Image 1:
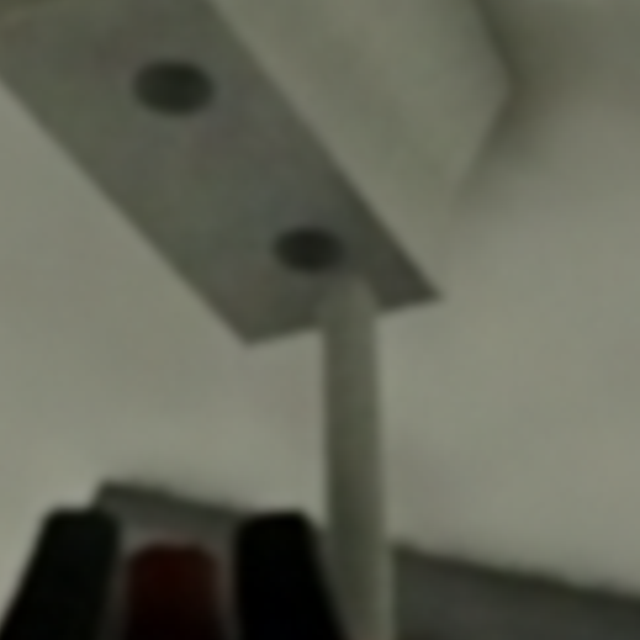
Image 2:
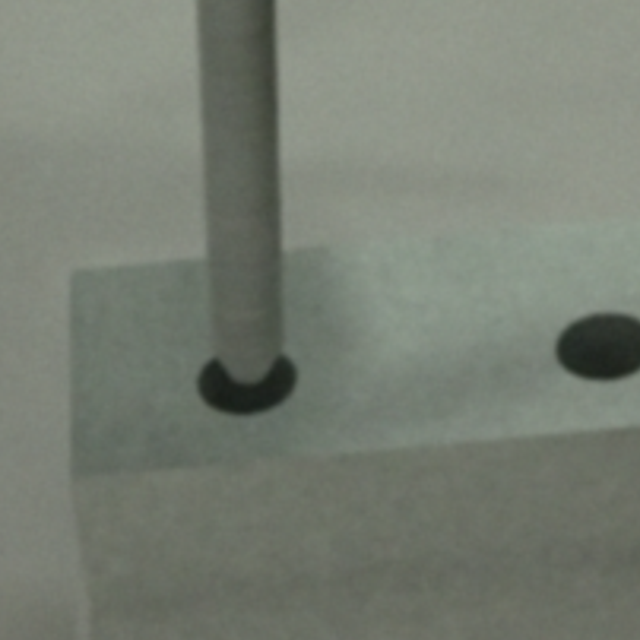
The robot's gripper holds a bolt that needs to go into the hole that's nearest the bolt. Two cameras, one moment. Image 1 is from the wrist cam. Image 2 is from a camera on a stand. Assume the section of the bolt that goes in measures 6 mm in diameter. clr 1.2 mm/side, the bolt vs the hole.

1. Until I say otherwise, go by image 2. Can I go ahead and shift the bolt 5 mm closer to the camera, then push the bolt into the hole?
No. That move goes the wrong way. Swing the bolt's back end 4° left and 7° farther from the camera, pivoting on its leading end. Move the bolt 5 mm farther from the camera. Then push it straight in.

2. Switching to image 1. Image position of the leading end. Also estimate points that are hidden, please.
(347, 279)

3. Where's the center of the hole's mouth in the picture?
(309, 250)

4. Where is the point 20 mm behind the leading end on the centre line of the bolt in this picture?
(352, 428)

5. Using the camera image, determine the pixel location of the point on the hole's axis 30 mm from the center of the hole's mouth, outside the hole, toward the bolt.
(292, 492)

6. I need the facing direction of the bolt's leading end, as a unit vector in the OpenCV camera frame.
[0.00, -0.70, 0.72]

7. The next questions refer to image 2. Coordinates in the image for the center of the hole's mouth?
(247, 380)

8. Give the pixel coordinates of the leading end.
(248, 372)

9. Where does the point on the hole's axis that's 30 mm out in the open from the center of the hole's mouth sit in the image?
(206, 101)

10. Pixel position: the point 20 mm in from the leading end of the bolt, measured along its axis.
(242, 205)

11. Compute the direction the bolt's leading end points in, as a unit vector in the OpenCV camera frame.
[0.02, 0.67, 0.74]

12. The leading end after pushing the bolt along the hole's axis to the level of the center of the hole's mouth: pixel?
(255, 422)

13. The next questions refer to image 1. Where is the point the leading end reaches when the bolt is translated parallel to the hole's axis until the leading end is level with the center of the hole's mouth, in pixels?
(349, 236)

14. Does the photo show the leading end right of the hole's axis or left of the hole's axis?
right

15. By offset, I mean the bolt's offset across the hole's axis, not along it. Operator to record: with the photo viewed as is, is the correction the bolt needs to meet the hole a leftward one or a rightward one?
Leftward
